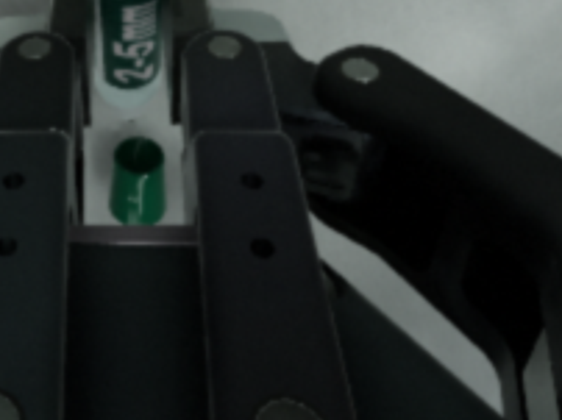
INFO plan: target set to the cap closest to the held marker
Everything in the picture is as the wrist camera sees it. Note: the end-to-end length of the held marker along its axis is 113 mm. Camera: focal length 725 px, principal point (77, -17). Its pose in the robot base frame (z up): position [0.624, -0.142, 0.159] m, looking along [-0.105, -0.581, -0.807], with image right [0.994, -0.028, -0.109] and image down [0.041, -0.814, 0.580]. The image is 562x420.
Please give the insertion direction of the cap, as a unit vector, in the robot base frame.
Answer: [0.00, -1.00, 0.00]
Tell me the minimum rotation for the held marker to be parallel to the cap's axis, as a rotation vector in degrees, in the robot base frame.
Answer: [-18, 0, 0]
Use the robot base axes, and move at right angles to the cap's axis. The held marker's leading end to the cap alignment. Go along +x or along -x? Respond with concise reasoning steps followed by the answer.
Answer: Move right ≈ 2.7 mm, along [1.00, 0.00, -0.03]
Move farther from the camera ≈ 0.2 mm, along [-0.03, 0.00, -1.00]
x: 2.7 × 1.0 + 0.2 × -0.03 = 2.7 mm
Final answer: +x
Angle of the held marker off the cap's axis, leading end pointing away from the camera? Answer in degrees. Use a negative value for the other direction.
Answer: 18
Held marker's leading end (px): (130, 115)
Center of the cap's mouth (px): (139, 155)
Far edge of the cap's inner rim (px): (139, 138)
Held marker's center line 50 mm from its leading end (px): (131, 21)
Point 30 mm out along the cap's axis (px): (141, 82)
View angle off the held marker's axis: 26°
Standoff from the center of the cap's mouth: 17.1 mm
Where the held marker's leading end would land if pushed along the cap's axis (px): (130, 155)
